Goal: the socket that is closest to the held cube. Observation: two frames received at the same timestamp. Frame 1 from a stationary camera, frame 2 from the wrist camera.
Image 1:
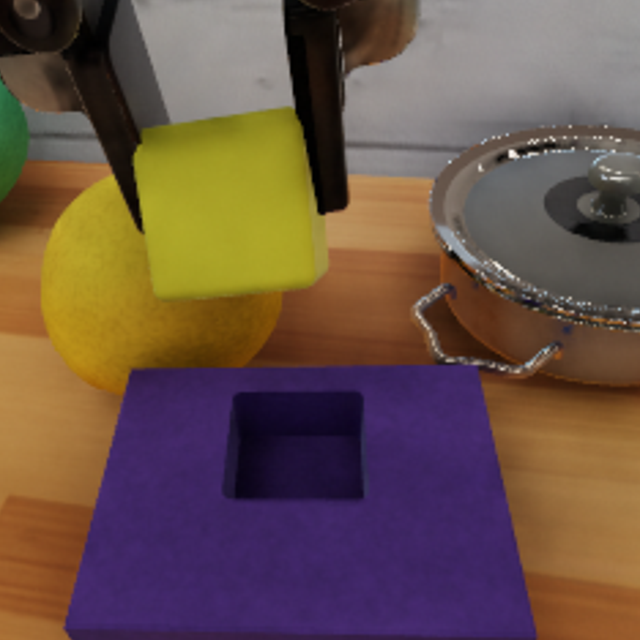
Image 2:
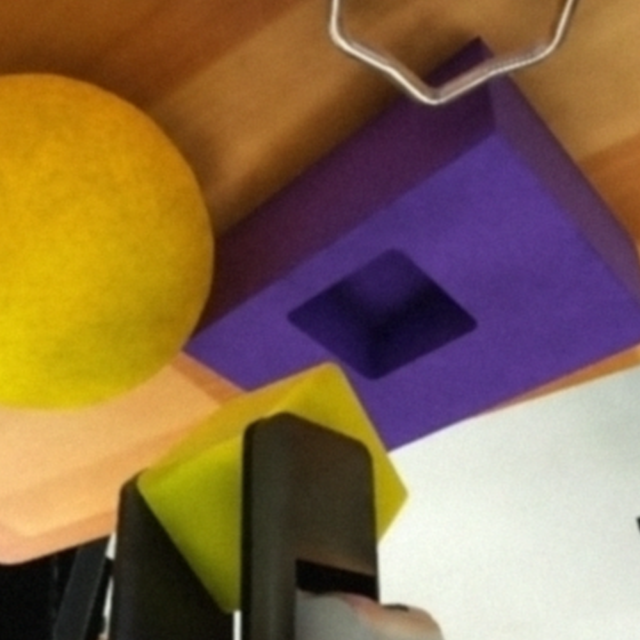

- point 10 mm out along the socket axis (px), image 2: (383, 357)
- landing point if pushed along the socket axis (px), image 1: (261, 405)
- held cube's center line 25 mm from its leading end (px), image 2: (245, 524)
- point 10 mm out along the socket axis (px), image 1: (294, 411)
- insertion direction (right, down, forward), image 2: [0.05, -0.82, 0.58]
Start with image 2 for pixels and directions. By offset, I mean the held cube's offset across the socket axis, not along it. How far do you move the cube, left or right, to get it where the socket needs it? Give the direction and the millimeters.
13.2 mm right
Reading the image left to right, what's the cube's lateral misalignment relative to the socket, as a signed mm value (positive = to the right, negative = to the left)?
-13.2 mm
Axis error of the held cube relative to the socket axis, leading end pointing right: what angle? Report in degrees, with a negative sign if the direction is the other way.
24
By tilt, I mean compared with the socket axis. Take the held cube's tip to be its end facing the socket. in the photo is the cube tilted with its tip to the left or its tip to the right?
right
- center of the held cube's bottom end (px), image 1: (249, 288)
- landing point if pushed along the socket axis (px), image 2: (319, 312)
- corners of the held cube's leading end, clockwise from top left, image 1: (153, 304), (197, 287), (330, 274), (315, 288)
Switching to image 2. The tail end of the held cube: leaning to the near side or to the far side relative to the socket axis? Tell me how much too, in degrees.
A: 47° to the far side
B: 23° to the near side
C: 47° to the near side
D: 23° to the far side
B
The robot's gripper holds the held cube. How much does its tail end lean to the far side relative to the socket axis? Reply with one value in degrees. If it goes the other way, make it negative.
-23
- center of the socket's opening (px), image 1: (296, 441)
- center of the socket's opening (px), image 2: (382, 321)
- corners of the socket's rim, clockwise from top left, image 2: (282, 316), (395, 244), (482, 326), (371, 382)
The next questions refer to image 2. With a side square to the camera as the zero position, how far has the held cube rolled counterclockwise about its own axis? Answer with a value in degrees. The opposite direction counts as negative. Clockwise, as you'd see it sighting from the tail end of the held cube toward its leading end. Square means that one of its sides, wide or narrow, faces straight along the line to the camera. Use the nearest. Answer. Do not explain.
-24
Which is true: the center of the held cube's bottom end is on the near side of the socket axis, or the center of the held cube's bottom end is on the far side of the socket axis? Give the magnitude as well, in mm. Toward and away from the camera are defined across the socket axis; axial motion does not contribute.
near side, 3.1 mm
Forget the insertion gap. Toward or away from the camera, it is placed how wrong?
Too much toward the camera
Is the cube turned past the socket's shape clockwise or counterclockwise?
clockwise
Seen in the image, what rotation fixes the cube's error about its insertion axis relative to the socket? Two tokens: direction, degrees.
anticlockwise 4
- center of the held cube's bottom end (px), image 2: (315, 446)
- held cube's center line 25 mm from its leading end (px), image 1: (232, 151)
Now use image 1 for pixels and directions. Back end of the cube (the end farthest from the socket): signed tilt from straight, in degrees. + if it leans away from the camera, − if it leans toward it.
33°
